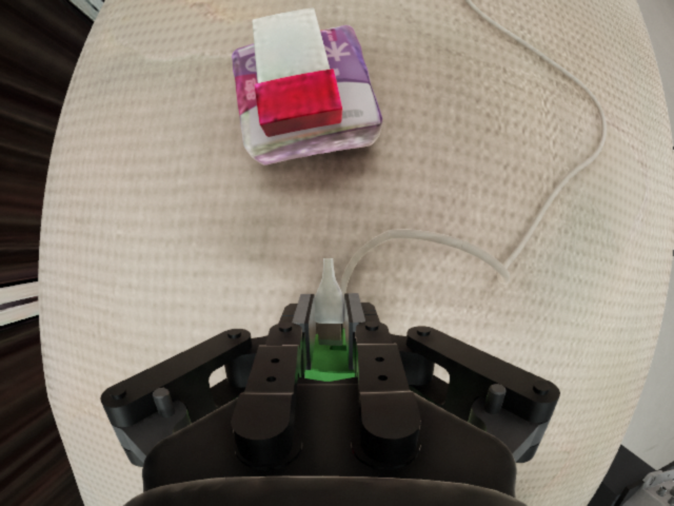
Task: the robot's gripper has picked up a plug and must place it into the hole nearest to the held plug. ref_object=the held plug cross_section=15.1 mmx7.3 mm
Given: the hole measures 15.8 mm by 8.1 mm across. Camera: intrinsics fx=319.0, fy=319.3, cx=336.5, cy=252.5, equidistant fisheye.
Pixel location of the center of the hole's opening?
(345, 347)
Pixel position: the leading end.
(330, 344)
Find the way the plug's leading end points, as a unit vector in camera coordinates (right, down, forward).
[0.03, 1.00, 0.03]
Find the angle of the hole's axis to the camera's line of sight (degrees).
70°
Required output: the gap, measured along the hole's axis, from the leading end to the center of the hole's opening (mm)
2.1 mm
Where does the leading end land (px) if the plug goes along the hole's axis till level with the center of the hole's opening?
(331, 348)
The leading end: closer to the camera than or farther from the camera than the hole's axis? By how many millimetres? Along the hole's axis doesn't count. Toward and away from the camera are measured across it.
Closer, 0.2 mm
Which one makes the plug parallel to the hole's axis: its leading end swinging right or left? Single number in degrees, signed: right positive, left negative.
0
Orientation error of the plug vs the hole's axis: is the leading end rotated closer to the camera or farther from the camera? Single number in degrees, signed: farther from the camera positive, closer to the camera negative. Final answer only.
-2
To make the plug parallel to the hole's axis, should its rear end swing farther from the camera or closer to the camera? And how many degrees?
Closer, 2°
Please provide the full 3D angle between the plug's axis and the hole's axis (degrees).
2°
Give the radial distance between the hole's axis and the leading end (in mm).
7.3 mm
